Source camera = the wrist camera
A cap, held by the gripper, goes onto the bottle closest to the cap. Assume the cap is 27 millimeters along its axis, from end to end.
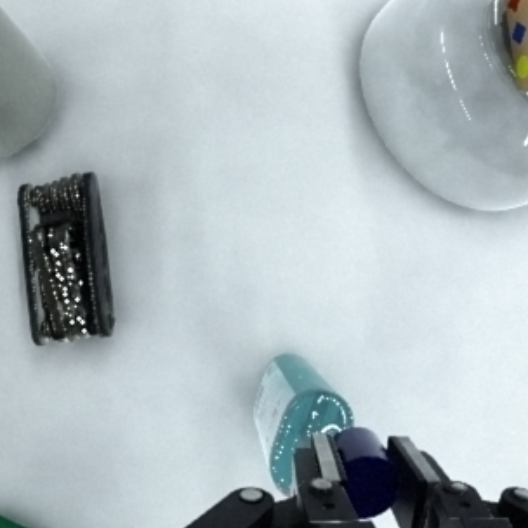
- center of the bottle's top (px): (313,450)
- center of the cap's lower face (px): (354,454)
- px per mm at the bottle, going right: 2.4
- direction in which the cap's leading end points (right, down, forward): [0.09, -0.27, 0.96]
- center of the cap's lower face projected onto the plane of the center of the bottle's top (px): (340,435)
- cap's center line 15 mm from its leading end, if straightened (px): (366,470)
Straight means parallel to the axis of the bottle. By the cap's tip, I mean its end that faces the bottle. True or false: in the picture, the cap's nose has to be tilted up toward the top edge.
False
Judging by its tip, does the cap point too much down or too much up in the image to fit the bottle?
up
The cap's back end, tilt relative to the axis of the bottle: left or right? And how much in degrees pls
7° left
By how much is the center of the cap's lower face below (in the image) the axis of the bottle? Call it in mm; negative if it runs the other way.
-6
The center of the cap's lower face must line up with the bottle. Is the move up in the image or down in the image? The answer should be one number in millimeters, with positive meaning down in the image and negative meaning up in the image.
6
